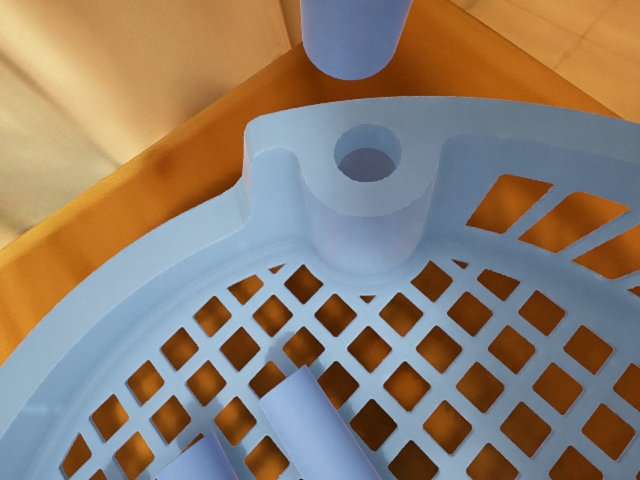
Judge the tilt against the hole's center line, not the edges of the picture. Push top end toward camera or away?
away

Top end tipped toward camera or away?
toward

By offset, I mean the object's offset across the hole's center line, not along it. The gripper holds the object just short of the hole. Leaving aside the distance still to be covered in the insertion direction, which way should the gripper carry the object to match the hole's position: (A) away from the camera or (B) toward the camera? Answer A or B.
B

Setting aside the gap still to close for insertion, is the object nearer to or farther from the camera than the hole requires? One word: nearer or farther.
farther

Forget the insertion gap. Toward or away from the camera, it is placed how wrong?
Too far away from the camera

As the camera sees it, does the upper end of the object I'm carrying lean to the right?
Yes

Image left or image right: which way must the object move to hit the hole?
Image right
